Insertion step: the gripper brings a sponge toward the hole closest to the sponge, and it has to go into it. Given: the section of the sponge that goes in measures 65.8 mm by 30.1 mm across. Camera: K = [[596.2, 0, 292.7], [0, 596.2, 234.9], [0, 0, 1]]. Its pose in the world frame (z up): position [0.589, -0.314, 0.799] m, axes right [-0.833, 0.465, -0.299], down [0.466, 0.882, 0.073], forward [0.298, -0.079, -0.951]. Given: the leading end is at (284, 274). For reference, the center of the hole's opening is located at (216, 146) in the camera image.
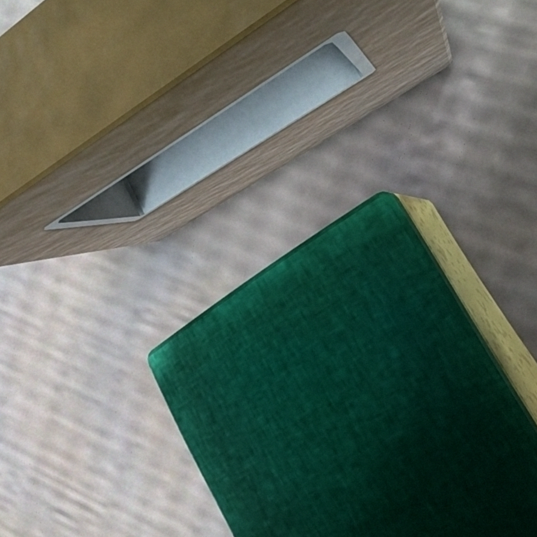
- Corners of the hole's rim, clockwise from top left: (54, 223), (330, 40), (365, 75), (140, 216)
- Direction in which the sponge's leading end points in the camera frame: [-0.47, -0.84, 0.26]
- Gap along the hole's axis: 32.8 mm
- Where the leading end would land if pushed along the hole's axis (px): (216, 144)

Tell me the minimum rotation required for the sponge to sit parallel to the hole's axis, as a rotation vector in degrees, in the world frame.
[-10, 0, -5]

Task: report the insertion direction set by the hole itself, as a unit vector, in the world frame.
[0.00, -1.00, 0.00]

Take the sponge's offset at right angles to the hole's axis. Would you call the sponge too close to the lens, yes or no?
Yes

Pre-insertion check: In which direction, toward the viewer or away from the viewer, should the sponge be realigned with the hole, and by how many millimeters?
Away from the viewer, 1.6 mm

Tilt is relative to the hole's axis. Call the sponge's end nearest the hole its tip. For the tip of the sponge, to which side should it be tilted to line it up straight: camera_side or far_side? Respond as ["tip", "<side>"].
["tip", "camera_side"]

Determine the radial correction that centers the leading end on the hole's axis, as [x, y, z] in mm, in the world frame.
[0.6, 0.0, -1.5]

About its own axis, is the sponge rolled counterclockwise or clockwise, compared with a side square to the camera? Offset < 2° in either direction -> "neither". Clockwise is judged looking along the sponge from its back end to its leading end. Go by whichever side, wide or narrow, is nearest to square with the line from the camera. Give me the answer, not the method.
Counterclockwise

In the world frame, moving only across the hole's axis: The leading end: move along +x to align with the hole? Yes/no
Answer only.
Yes

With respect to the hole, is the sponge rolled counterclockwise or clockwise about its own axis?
Counterclockwise

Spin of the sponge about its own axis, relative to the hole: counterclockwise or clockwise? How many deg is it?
7° counterclockwise
